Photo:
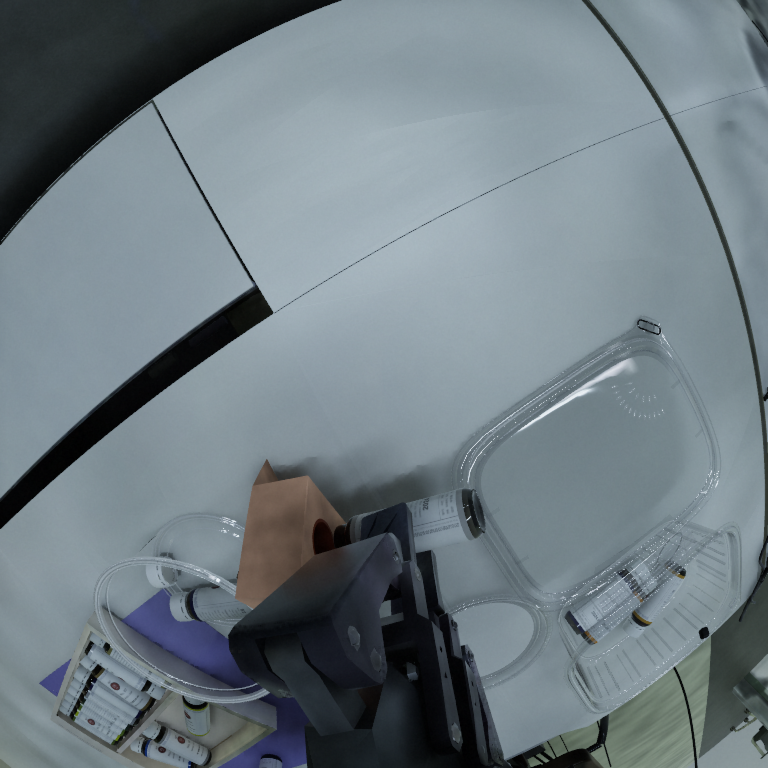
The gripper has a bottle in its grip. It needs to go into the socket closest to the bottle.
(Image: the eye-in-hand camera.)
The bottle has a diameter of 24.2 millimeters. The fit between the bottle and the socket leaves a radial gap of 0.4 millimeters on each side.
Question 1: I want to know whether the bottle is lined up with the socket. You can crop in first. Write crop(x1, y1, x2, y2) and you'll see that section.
crop(230, 400, 530, 700)
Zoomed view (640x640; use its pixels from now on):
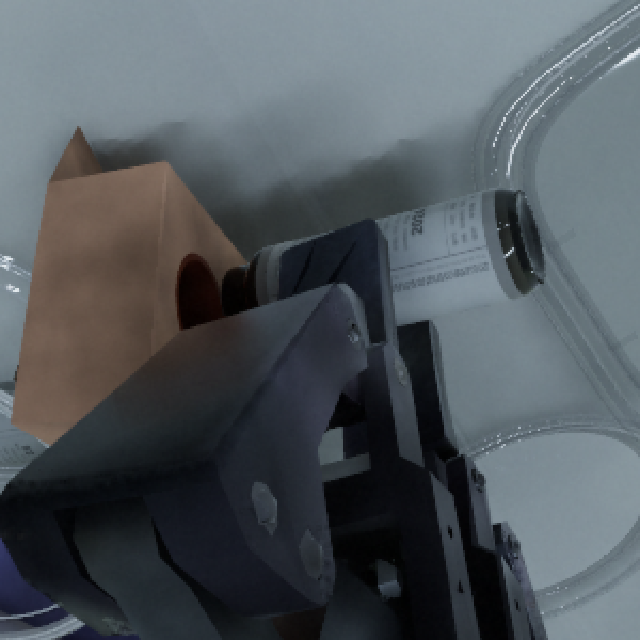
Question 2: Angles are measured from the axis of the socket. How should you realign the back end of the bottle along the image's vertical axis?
Tilt it down
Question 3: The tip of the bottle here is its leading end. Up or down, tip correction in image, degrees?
Up 2°
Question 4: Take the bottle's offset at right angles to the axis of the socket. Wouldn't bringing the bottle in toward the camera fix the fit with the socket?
Yes
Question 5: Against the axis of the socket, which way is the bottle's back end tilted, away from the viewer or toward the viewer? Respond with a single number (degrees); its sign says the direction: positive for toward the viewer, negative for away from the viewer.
11
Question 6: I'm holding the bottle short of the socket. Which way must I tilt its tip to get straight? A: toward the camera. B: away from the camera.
A
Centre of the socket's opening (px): (202, 313)
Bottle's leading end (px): (242, 303)
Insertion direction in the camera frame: [-0.96, 0.25, 0.16]
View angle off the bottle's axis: 60°
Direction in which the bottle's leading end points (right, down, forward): [-0.89, 0.34, 0.31]
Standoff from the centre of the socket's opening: 5.0 mm
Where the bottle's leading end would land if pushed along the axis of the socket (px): (223, 306)
